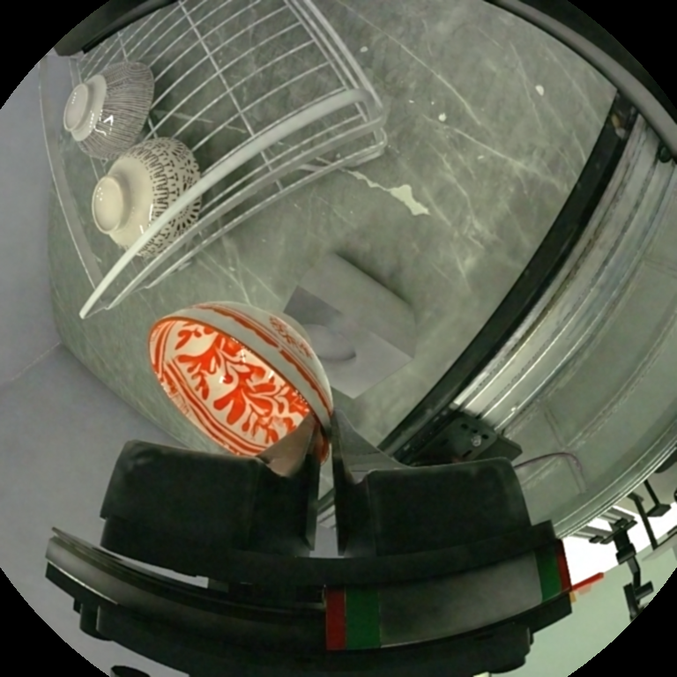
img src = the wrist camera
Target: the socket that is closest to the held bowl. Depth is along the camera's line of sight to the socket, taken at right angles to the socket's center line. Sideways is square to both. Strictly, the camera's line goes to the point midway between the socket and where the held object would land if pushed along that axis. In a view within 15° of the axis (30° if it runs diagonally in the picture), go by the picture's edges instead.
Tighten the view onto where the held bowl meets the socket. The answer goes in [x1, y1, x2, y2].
[120, 210, 370, 460]
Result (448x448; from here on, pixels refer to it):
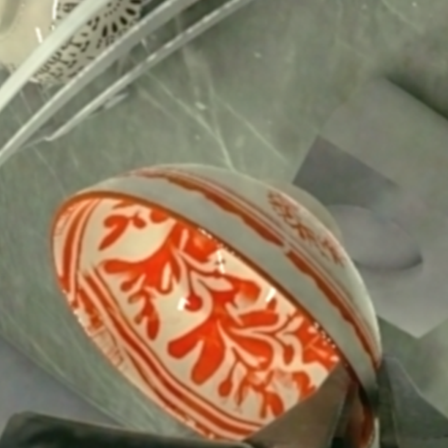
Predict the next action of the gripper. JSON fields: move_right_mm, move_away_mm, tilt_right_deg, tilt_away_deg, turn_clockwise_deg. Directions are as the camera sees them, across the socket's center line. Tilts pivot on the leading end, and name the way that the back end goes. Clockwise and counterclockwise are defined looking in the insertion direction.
{"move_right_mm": 29.4, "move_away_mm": 15.1, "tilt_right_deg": 5, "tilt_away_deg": 9, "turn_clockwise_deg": 0}
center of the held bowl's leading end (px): (286, 233)
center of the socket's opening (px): (361, 251)
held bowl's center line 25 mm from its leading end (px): (252, 276)
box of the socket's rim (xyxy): [304, 204, 423, 291]
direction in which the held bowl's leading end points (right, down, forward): [0.32, -0.57, 0.75]
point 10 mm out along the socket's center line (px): (353, 269)
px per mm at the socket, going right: 2.4
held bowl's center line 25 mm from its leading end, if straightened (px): (255, 285)
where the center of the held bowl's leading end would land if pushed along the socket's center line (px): (309, 197)
